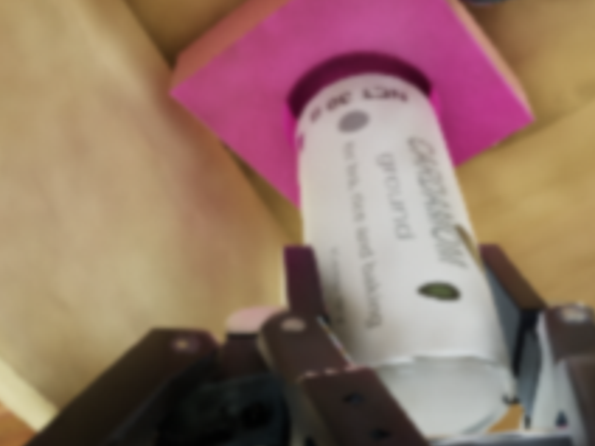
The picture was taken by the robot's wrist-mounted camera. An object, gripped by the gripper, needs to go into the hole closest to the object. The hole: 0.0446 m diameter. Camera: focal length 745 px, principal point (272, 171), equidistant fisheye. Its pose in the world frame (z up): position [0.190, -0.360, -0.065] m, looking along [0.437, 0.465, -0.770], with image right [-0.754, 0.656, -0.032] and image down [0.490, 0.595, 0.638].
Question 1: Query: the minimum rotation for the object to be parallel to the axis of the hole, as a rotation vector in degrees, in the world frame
[3, 2, 0]
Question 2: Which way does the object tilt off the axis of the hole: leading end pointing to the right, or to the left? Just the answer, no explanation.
Left
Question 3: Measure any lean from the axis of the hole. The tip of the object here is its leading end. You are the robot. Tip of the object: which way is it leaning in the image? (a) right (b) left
b
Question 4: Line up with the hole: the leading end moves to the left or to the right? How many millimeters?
Left, 0.9 mm
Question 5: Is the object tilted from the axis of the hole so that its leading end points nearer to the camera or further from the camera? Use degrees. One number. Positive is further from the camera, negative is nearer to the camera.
-1.8
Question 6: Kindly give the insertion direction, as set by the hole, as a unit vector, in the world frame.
[0.00, 0.00, -1.00]
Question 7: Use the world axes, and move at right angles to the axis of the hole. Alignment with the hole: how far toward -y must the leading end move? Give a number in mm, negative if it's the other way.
2.3
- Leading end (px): (366, 131)
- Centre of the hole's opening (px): (361, 119)
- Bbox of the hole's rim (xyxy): [282, 50, 439, 179]
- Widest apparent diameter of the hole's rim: 158 px
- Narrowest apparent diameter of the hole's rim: 128 px
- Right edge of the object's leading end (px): (435, 121)
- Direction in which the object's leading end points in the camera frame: [-0.03, -0.65, 0.76]
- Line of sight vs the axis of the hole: 35.9°
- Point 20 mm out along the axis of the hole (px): (366, 164)
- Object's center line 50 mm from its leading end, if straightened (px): (379, 261)
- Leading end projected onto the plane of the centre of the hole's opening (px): (365, 125)
